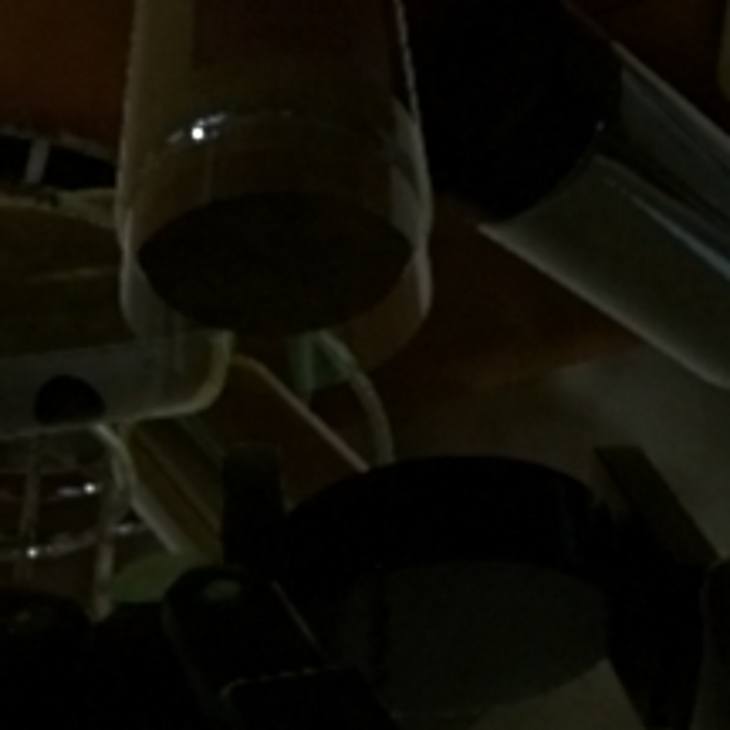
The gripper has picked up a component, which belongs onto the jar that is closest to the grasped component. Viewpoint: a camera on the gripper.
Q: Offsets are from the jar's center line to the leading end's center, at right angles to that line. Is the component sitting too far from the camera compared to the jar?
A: Yes
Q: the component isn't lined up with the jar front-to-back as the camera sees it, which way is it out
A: back, away from the camera
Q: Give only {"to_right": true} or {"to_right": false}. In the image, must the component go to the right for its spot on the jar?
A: {"to_right": false}
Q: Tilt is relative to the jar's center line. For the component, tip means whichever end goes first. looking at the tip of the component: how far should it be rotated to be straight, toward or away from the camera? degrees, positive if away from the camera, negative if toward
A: -2°
